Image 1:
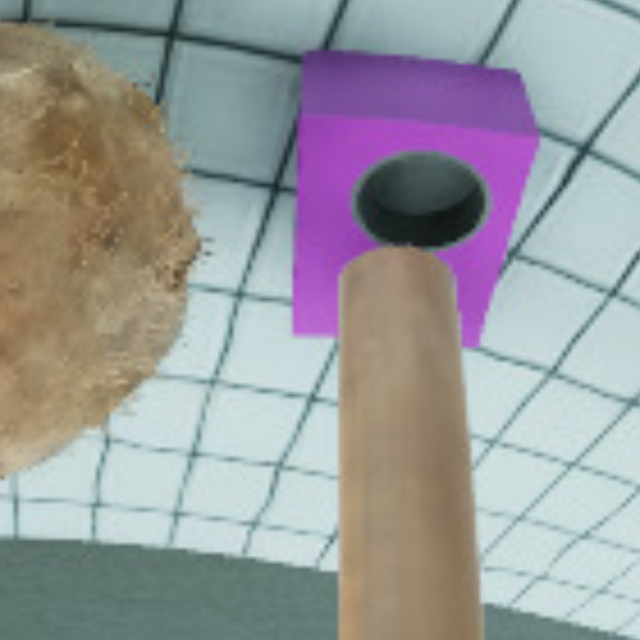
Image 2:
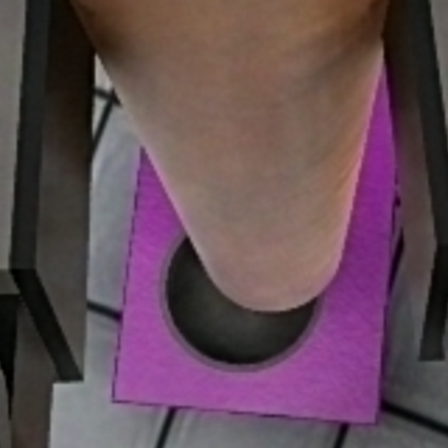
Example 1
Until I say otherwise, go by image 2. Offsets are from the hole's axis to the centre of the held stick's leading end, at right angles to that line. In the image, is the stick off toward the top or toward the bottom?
Top
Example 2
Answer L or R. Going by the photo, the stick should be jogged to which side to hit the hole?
L
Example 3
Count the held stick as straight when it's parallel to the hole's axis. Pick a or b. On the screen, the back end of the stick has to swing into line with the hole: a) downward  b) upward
a
